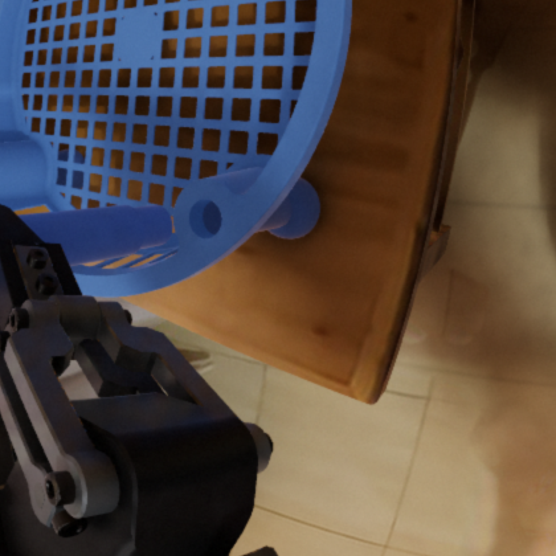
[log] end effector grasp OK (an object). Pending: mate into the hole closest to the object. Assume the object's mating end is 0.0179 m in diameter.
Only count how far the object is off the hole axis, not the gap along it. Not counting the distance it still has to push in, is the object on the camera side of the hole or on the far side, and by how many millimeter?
On the far side, 5 mm.

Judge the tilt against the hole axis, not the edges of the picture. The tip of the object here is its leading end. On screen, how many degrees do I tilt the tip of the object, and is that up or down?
2°, down

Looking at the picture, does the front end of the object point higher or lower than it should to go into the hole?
higher

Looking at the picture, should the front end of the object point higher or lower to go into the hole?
lower

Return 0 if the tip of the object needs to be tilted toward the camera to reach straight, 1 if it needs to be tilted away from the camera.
1

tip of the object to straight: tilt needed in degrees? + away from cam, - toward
+4°

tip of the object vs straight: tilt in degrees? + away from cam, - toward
-4°
